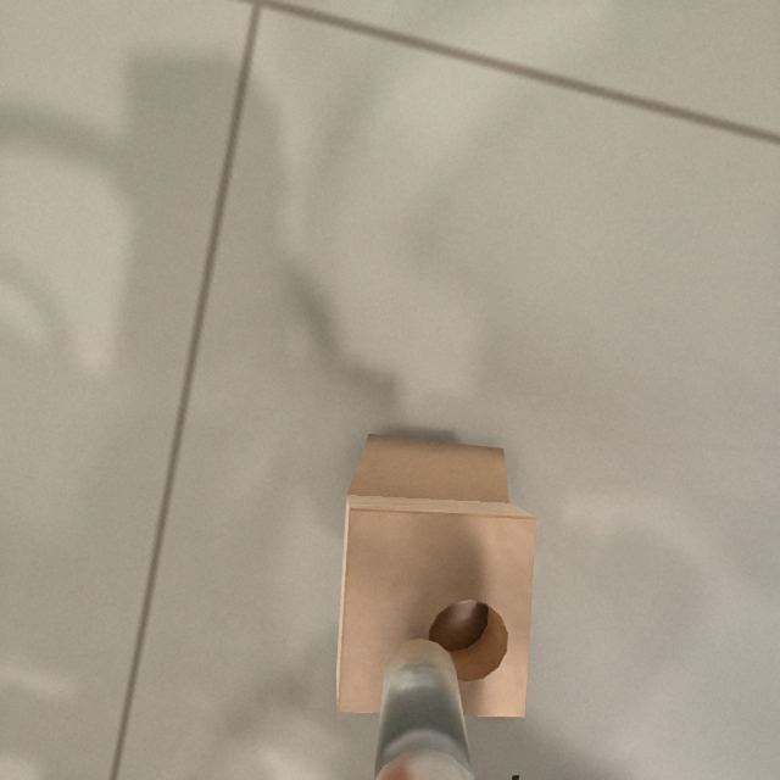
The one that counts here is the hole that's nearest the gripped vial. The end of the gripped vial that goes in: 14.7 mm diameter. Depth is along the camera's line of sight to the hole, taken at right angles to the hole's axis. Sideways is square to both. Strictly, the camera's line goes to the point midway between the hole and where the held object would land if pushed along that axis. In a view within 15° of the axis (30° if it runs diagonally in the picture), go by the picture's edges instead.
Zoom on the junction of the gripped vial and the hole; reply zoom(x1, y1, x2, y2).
zoom(300, 460, 620, 780)
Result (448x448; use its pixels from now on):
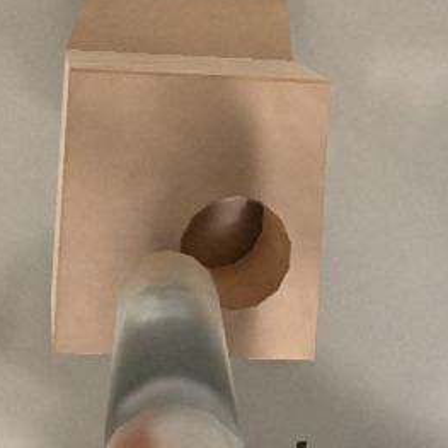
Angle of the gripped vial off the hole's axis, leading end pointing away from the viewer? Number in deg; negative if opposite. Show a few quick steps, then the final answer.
Leading end at (167, 298)
30 mm back along its center line: (170, 381)
If it were straight, that would be at (195, 382)
The difference has a component of 11.1 px toward the viewer
At about 8.36 px/mm, that's 11.1 / 8.36 = 1.3 mm
Its back end leans asin(1.3 / 30) = 2° that way, so its leading end points away from the viewer
Answer: 2
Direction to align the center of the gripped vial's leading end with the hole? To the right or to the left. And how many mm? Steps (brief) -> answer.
Leading end at (167, 298), hole at (235, 253)
Gap along the axis ≈ 13.7 mm
Pushed straight in, it lands at (157, 270)
Its miss has a component of 77.4 px to the left
Scale that way ≈ 6.33 px/mm
Offset = 77.4 / 6.33 = 12.2 mm
Answer: 12.2 mm right
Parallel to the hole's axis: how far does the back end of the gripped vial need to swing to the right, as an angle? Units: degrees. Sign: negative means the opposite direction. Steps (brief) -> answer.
Leading end at (167, 298)
30 mm back along its center line: (170, 381)
If it were straight, that would be at (195, 382)
The difference has a component of 23.0 px to the left
At about 8.47 px/mm, that's 23.0 / 8.47 = 2.7 mm
Its back end leans asin(2.7 / 30) = 5° that way, so its leading end points to the right
Answer: 5
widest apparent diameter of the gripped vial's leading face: 101 px
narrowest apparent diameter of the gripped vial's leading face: 98 px
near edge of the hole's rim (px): (211, 201)
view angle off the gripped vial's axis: 18°
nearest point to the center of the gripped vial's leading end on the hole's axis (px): (251, 280)
